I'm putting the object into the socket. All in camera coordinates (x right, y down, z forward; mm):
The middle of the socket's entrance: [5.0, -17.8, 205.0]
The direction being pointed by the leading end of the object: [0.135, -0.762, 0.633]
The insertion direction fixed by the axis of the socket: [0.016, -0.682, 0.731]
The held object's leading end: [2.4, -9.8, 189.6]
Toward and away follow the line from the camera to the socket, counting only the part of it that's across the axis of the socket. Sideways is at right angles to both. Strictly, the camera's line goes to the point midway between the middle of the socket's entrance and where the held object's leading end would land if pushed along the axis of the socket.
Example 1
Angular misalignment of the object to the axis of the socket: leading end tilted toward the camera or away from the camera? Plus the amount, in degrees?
Toward, 7°
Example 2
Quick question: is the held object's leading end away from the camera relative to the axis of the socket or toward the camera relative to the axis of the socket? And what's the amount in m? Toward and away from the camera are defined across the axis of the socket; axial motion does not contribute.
Toward, 0.0047 m
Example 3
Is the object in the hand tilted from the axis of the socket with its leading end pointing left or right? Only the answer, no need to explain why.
Right
